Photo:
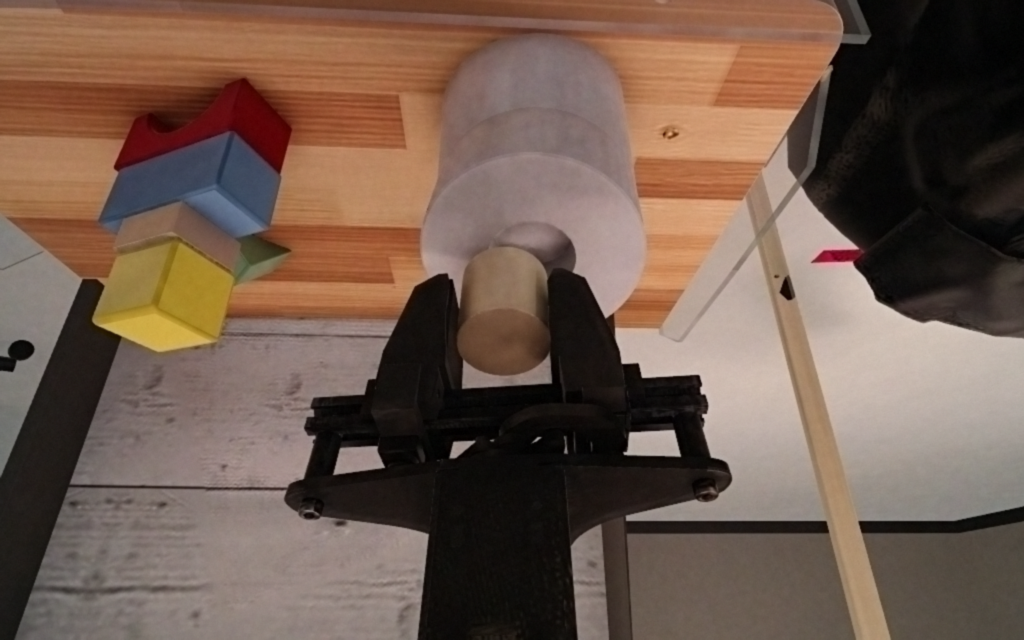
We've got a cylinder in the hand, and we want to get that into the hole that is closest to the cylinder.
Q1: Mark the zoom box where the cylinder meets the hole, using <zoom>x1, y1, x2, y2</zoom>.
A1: <zoom>390, 150, 650, 410</zoom>
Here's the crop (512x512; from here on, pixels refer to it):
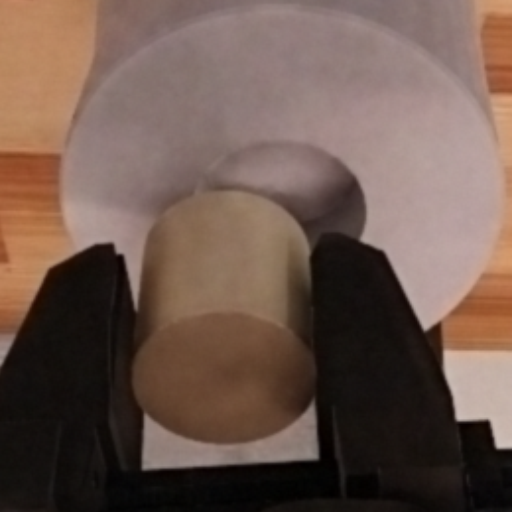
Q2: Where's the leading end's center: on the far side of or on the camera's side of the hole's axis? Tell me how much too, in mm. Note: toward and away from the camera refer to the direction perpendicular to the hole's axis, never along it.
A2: 2 mm to the far side
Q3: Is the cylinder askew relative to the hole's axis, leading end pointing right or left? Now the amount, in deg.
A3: 4° left
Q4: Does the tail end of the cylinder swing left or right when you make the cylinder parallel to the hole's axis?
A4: Left
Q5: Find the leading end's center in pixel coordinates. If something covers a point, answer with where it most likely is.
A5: (226,257)
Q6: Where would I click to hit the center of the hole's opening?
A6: (279,214)
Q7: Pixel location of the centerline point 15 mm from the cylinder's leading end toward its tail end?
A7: (225,317)
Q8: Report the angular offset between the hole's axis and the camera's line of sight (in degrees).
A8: 36
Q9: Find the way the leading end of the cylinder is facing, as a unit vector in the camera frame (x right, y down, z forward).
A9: [0.00, -0.67, 0.74]
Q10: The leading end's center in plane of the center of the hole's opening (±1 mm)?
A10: No
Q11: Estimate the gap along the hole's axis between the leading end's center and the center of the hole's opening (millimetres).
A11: 12
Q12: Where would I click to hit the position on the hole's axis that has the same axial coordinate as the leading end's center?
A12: (276,255)
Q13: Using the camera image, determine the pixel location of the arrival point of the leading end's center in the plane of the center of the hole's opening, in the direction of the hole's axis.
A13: (231,216)
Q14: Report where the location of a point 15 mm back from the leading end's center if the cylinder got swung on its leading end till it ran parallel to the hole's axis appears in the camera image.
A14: (219,317)
